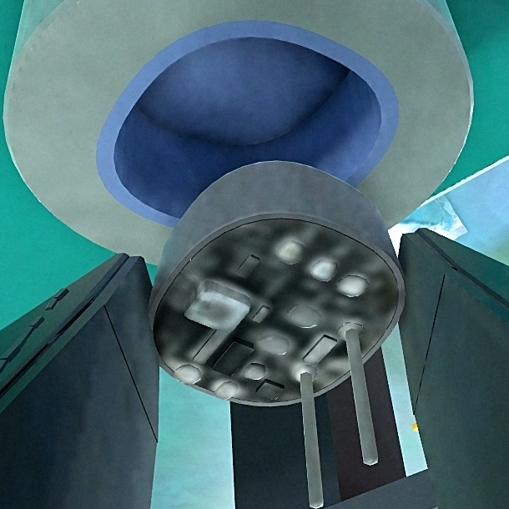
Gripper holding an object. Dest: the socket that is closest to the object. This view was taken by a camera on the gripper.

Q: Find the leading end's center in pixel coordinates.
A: (272, 253)

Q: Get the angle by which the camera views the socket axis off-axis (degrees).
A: 47

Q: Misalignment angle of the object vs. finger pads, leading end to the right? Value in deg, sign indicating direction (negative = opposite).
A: 0

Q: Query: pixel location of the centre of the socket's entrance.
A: (247, 146)

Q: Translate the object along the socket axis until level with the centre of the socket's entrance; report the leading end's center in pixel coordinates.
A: (268, 212)

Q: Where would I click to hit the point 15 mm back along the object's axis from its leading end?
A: (276, 353)

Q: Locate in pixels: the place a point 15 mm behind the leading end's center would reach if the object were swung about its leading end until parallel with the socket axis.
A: (283, 374)

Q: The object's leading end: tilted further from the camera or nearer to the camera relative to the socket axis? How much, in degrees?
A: 14° further

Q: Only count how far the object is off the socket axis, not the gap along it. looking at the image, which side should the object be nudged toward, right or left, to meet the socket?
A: left

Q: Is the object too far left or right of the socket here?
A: right

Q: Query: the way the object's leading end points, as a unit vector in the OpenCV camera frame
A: [-0.08, -0.57, 0.82]

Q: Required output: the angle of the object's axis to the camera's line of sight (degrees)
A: 41

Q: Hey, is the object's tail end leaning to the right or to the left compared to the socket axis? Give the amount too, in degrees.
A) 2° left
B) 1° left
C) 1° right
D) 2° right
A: A

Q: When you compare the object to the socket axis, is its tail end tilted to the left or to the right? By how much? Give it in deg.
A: 2° left

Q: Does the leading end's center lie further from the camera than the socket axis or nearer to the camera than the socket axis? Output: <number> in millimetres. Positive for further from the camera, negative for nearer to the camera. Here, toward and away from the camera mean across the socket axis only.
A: +11.8
